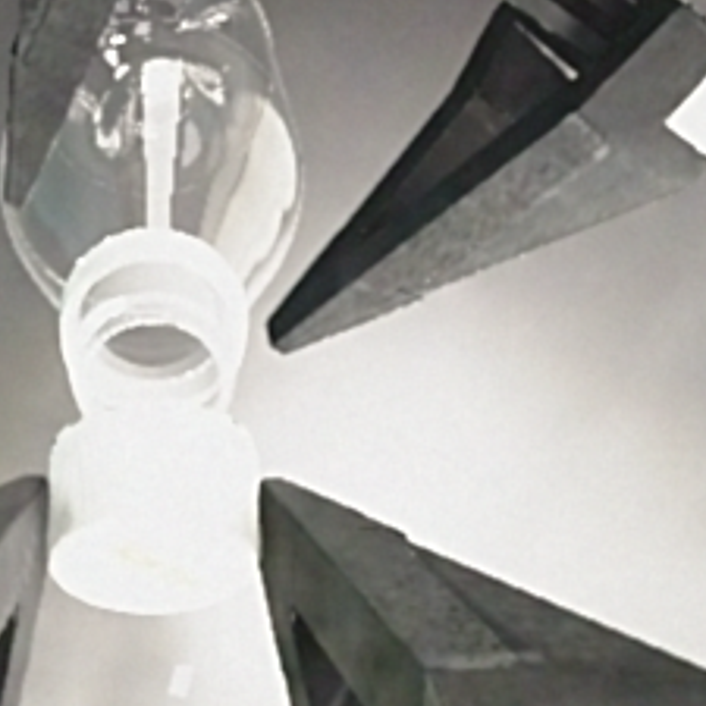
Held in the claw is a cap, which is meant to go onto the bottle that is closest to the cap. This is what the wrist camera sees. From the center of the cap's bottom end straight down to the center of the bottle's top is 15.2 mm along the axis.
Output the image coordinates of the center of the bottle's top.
(153, 384)

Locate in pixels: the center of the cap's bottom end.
(153, 459)

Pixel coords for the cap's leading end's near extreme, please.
(152, 397)

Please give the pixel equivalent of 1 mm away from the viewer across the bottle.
5.6

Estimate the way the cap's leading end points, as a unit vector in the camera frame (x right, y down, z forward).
[0.00, -0.87, 0.49]

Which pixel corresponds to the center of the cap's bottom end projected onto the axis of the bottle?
(153, 437)

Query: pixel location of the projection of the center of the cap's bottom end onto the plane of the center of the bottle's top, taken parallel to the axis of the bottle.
(153, 405)

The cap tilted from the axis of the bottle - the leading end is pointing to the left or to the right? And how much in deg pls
0 degrees

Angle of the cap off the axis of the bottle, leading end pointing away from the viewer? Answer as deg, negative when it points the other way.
-23

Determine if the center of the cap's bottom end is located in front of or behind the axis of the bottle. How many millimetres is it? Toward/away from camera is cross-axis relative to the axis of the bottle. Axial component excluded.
behind, 3.8 mm

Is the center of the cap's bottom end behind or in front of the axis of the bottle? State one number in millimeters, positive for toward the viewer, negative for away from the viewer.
-3.8
